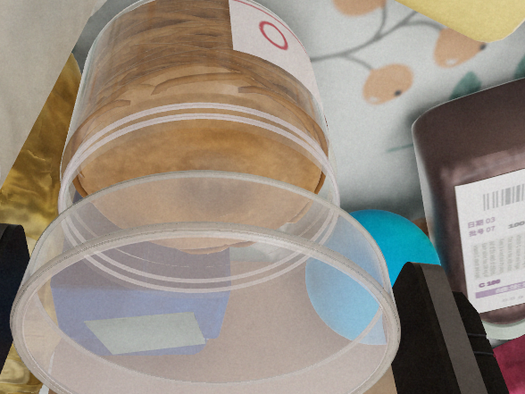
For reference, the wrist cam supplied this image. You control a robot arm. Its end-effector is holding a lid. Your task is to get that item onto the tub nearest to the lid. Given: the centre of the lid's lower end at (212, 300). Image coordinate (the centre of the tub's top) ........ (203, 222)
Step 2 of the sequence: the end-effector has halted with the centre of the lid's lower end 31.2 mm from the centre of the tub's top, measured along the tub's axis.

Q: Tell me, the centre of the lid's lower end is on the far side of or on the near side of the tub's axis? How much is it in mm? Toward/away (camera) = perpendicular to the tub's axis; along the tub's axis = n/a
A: near side, 9.1 mm

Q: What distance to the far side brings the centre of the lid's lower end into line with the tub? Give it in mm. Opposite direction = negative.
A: +9.1

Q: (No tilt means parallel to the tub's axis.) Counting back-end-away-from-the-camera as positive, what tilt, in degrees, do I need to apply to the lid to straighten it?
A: 5 degrees

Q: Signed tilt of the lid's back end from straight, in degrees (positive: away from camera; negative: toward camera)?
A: -5°

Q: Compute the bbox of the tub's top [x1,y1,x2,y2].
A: [57, 115, 341, 293]

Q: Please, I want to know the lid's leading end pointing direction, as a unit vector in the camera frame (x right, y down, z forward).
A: [-0.01, -0.69, 0.73]

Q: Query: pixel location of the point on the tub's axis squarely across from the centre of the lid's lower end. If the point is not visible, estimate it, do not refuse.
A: (205, 319)

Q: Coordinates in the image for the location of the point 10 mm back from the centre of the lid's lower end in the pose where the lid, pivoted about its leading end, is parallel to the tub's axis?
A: (213, 340)

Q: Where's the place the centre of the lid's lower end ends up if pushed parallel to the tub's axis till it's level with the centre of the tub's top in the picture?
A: (209, 201)
